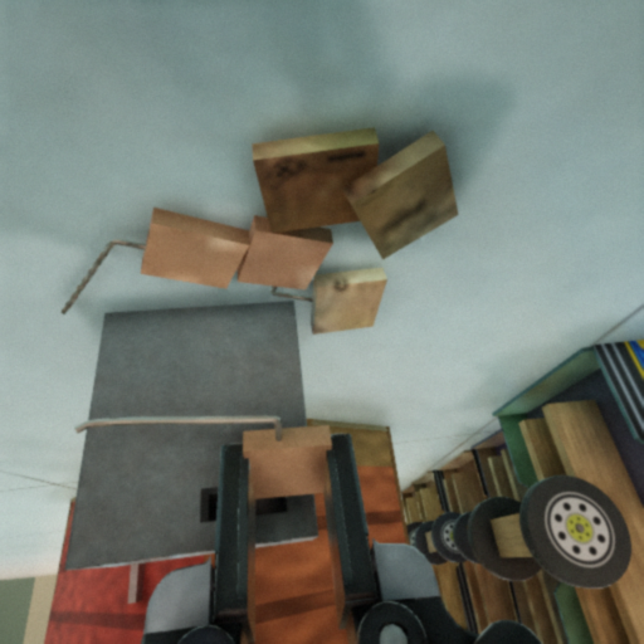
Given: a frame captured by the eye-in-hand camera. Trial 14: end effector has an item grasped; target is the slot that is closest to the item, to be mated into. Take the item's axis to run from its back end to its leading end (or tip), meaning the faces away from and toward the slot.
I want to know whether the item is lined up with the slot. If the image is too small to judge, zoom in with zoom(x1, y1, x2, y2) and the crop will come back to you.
zoom(170, 300, 440, 570)
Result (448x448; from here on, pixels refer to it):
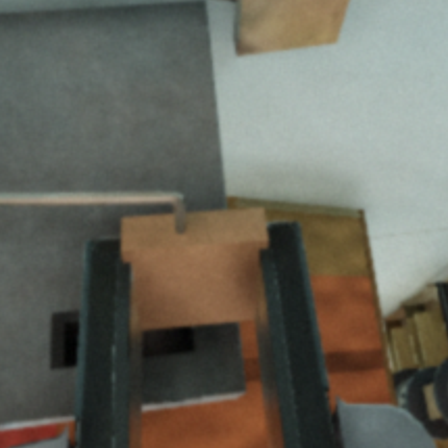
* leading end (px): [197, 309]
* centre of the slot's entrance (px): [122, 332]
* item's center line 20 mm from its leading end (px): [195, 245]
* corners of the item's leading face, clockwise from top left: [134, 298], [256, 288], [260, 319], [134, 330]
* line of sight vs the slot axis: 8°
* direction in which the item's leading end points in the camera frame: [-0.04, 0.74, 0.67]
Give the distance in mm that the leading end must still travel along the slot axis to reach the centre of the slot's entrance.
Unclear when looking along the axis: roughly 0 to 14 mm. A look from the side would help.
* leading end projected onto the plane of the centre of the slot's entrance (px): [197, 314]
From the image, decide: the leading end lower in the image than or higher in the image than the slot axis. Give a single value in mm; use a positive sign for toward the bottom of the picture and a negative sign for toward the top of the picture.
-3.0
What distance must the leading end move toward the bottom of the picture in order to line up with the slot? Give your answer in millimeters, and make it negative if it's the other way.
3.0
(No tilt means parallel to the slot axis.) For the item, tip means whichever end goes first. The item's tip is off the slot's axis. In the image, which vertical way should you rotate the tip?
Up
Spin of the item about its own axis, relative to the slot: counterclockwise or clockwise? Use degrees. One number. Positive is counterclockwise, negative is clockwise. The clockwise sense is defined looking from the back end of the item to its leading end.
-2
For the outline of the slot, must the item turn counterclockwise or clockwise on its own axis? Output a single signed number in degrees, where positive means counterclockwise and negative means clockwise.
2
